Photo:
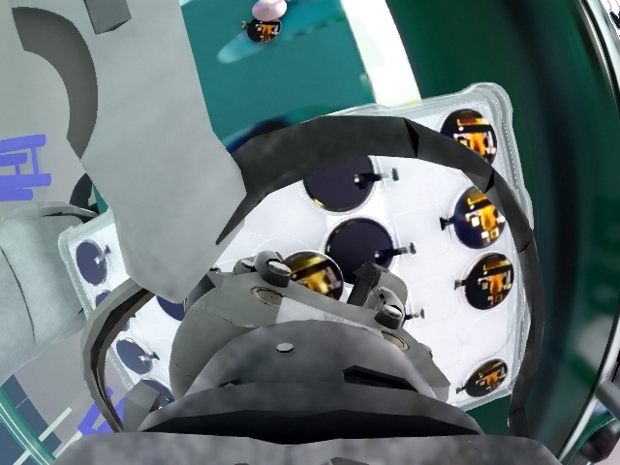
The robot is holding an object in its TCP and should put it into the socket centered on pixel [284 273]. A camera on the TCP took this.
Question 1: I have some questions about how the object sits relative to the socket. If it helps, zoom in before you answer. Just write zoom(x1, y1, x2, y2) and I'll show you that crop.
zoom(220, 150, 440, 370)
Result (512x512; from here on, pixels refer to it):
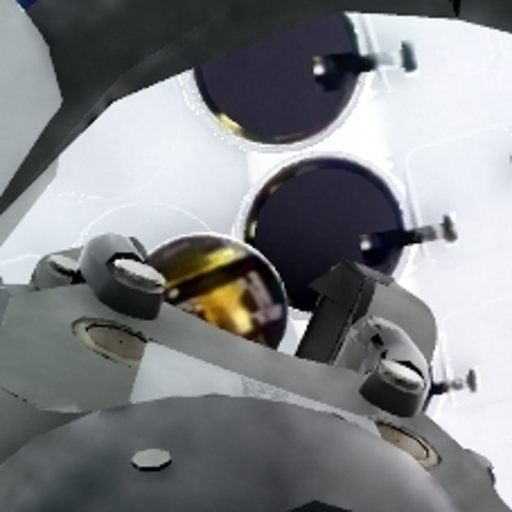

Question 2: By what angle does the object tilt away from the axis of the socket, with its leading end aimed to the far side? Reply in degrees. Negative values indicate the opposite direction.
-1
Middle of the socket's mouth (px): (149, 286)
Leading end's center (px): (206, 309)
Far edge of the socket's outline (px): (125, 357)
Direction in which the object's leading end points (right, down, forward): [0.11, -0.23, 0.97]
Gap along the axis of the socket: 4.0 mm
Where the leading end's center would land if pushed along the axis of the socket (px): (207, 304)
